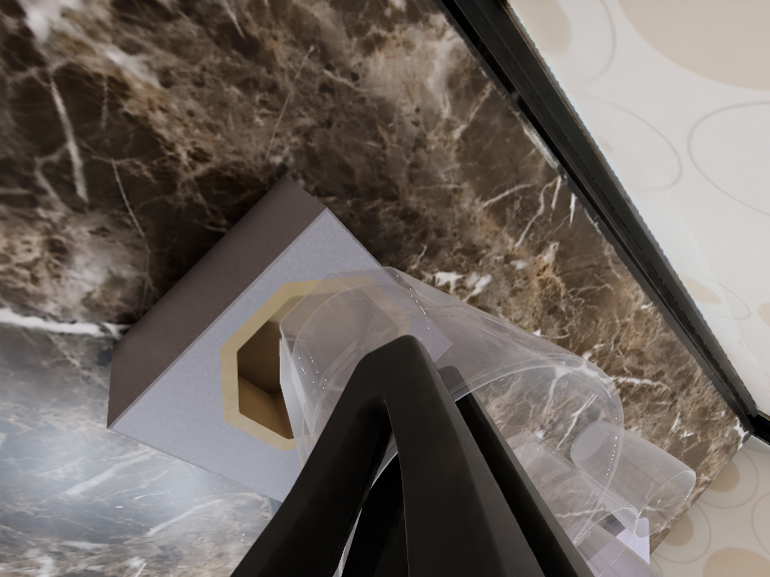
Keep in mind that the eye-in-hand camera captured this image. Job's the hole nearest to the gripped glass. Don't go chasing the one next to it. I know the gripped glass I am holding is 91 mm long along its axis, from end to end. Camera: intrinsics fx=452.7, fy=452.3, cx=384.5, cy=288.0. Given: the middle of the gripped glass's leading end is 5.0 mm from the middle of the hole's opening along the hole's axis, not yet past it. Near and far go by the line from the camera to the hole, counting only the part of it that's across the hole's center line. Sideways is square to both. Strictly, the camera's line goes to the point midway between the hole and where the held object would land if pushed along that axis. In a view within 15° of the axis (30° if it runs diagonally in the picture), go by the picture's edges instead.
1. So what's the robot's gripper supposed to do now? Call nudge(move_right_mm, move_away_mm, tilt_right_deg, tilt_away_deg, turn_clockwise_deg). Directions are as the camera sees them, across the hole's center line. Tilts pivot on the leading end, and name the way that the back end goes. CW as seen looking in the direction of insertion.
nudge(-17.1, 5.7, 0, 3, 0)
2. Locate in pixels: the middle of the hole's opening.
(323, 367)
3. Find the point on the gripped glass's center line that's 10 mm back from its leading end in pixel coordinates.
(365, 352)
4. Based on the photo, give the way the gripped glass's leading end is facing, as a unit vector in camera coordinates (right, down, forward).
[-0.42, -0.36, 0.83]
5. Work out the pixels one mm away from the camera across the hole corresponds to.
1.9
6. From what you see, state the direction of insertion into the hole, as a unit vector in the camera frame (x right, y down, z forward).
[-0.44, -0.40, 0.80]
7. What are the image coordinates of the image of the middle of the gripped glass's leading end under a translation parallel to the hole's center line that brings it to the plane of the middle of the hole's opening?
(351, 334)
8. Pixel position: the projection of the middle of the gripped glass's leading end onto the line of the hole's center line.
(327, 374)
